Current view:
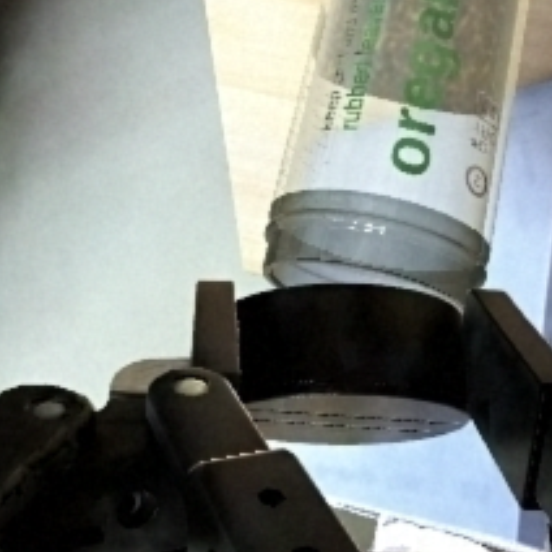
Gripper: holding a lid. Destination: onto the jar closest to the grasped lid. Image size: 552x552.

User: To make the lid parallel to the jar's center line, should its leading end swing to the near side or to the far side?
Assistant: Near side
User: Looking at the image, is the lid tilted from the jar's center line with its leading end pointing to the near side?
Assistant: No
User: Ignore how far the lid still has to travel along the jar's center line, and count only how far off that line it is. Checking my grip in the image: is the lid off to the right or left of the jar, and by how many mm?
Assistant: Left, 4.3 mm
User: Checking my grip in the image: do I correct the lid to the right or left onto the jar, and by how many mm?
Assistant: Right, 4.3 mm
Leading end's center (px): (336, 323)
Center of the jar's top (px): (364, 296)
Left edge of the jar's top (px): (260, 273)
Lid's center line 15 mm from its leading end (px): (339, 398)
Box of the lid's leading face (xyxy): [214, 282, 462, 356]
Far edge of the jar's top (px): (358, 319)
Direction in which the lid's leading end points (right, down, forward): [0.02, -0.88, 0.47]
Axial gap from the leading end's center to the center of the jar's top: 7.6 mm
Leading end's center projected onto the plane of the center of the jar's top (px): (344, 287)
